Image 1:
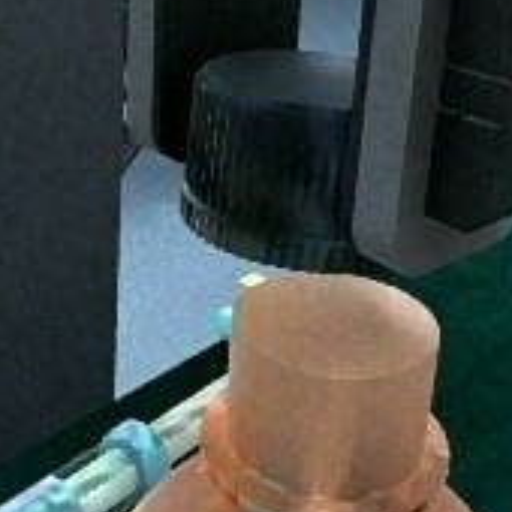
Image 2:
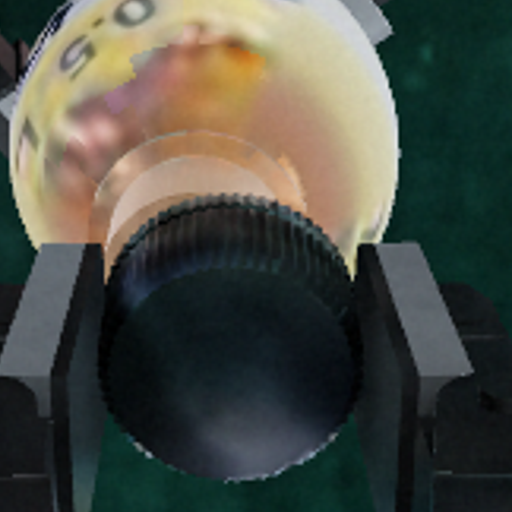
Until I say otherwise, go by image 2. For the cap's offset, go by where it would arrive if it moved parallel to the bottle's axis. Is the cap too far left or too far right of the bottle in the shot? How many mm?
Right, 4 mm
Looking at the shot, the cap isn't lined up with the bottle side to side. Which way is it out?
Right
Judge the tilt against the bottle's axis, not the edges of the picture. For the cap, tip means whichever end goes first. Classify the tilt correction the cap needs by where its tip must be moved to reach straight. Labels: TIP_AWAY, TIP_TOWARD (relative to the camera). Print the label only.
TIP_AWAY
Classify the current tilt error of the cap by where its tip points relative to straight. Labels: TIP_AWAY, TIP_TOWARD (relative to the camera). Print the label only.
TIP_TOWARD
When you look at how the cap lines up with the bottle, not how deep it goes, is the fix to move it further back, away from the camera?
Yes
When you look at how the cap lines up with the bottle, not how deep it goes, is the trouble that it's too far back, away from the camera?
No
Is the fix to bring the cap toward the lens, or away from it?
Away from the lens, 2 mm.
